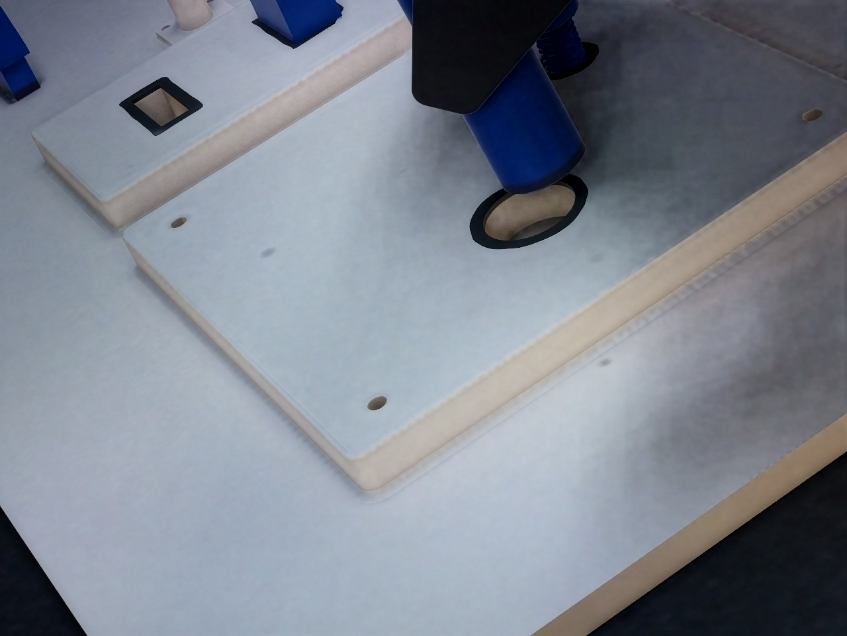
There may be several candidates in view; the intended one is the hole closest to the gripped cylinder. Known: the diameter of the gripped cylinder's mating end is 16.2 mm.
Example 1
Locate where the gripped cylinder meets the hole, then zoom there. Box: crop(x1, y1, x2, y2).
crop(430, 60, 680, 310)
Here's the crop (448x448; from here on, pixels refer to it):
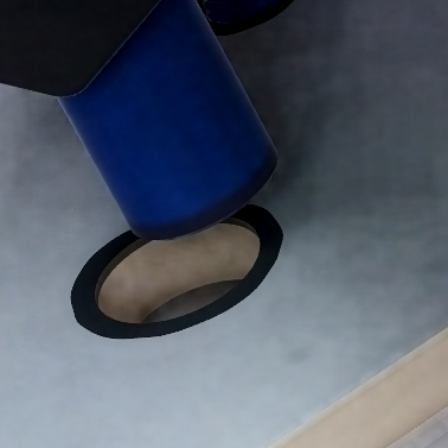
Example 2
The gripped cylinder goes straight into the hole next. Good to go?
No. Swing the gripped cylinder's upper end 6° to the right and 6° nearer to the camera, pivoting on its bottom. Shift the gripped cylinder 5 mm to the left and 4 mm nearer to the camera. Then slide it straight in.
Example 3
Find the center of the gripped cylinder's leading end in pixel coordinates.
(205, 193)
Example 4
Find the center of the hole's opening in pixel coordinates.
(177, 268)
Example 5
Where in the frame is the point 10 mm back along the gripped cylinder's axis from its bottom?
(159, 110)
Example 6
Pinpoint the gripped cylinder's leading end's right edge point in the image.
(279, 153)
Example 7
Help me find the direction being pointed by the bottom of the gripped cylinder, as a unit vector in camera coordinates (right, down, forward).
[0.47, 0.77, 0.44]
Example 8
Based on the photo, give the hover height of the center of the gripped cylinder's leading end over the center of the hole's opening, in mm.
4
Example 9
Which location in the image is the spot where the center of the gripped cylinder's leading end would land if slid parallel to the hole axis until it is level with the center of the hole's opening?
(220, 230)
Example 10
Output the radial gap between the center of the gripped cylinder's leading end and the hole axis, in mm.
6
